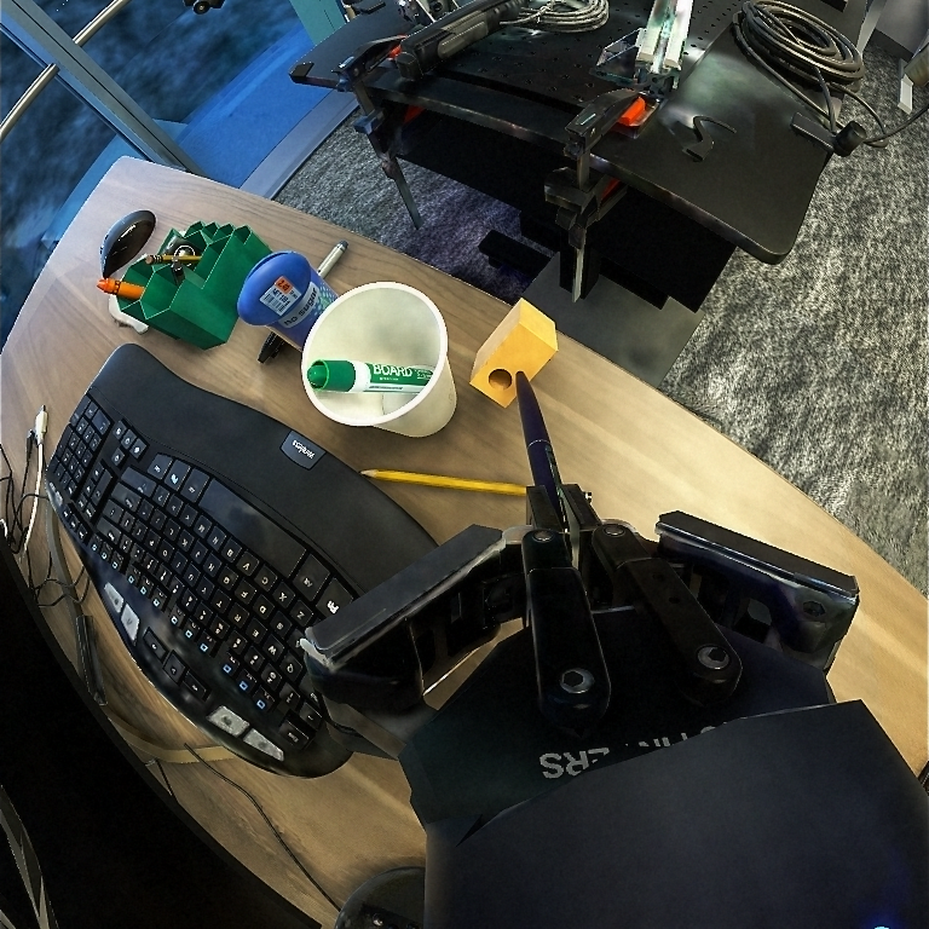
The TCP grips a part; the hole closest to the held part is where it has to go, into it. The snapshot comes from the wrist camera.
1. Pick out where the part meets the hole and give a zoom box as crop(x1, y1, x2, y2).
crop(450, 320, 580, 450)
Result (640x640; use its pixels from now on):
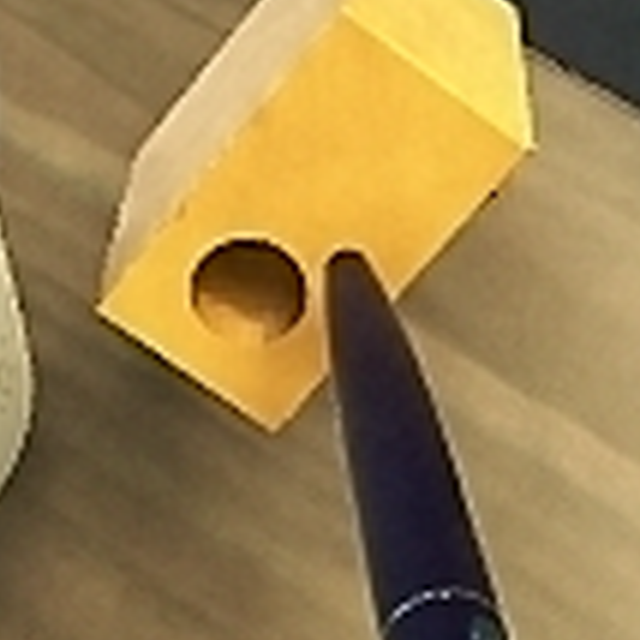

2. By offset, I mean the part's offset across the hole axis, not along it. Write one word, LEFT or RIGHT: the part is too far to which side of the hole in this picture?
RIGHT

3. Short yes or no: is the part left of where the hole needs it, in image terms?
No

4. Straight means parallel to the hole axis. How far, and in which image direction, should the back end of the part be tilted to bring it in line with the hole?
9° to the left

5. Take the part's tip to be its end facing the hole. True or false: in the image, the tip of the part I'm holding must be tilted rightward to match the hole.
True

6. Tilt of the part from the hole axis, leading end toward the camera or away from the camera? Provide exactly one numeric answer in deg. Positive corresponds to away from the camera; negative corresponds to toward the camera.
0

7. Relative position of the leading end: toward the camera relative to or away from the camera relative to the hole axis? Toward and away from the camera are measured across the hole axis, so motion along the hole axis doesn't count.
toward
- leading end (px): (347, 269)
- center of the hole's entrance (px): (248, 292)
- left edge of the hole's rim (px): (189, 285)
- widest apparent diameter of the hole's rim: 119 px
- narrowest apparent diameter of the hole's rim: 106 px
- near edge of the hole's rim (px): (253, 238)
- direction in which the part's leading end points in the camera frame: [-0.02, -0.61, 0.80]
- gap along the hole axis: 8.1 mm
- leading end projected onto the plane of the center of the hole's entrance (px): (349, 239)
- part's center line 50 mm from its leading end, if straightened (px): (331, 501)
